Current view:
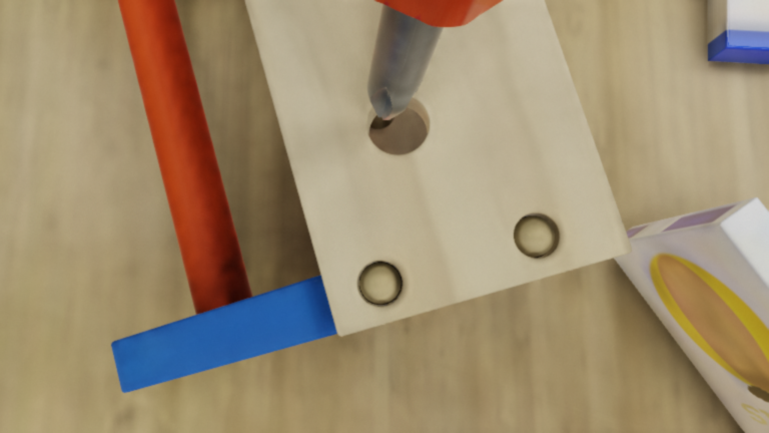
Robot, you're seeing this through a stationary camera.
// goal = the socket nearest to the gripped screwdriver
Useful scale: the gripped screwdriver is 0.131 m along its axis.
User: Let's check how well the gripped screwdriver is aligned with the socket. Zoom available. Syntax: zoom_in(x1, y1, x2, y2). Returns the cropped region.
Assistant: zoom_in(310, 20, 450, 160)
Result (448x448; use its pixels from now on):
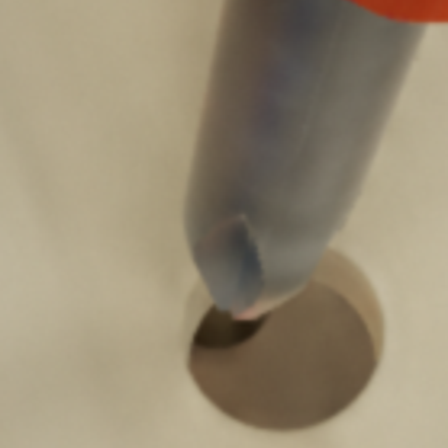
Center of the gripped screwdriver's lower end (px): [241, 293]
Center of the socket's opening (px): [282, 331]
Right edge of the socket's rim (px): [382, 326]
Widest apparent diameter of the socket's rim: 201 px
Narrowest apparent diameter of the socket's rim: 192 px
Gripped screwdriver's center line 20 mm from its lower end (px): [282, 152]
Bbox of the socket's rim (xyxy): [181, 235, 381, 428]
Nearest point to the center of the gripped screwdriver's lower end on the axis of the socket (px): [281, 299]

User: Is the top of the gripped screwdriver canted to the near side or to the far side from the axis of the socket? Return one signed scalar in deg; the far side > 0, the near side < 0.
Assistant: 6

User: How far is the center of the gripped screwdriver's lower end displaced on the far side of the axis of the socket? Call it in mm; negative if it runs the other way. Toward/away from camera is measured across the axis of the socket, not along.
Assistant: 0.6

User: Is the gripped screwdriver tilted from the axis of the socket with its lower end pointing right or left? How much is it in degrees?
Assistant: Left, 9 degrees

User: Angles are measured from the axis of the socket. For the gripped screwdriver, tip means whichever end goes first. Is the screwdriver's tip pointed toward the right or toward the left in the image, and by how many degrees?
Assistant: Toward the left, 9°
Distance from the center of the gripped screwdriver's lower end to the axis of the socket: 2.8 mm
